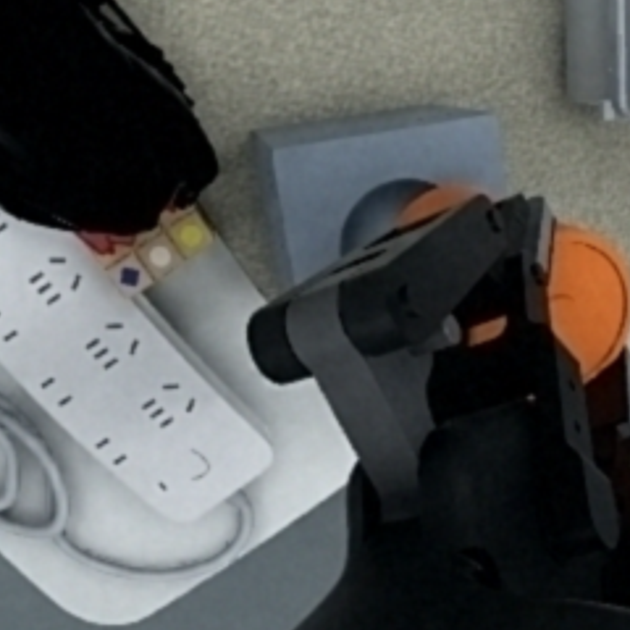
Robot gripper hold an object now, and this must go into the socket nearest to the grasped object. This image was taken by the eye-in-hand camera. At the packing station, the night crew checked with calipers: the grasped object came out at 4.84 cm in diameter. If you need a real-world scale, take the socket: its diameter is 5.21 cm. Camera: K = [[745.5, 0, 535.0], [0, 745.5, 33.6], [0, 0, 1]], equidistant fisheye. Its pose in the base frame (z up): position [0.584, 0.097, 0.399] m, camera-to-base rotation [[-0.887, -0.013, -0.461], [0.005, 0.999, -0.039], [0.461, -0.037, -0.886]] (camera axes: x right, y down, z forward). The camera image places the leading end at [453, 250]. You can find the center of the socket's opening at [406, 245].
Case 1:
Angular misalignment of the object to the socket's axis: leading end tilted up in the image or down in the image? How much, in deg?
0°
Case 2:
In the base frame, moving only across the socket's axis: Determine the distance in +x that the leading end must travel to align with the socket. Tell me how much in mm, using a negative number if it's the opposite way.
9
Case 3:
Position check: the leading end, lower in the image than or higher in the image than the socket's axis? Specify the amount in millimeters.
Higher, 3 mm
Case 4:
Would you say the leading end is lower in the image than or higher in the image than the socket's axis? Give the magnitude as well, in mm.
Higher, 3 mm
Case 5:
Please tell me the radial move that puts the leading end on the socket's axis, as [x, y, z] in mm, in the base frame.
[9.3, 3.4, 0.0]
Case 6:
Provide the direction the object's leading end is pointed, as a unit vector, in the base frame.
[-0.02, 0.00, -1.00]
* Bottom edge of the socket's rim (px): [408, 309]
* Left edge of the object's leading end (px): [388, 256]
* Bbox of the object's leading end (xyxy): [388, 184, 514, 313]
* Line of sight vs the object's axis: 24°
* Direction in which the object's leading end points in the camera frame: [-0.44, 0.04, 0.90]
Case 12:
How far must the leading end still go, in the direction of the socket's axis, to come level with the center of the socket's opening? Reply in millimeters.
Unclear from this far: probably 2 to 32 mm. A closer look would help.
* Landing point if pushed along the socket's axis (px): [428, 235]
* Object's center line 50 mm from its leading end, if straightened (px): [514, 287]
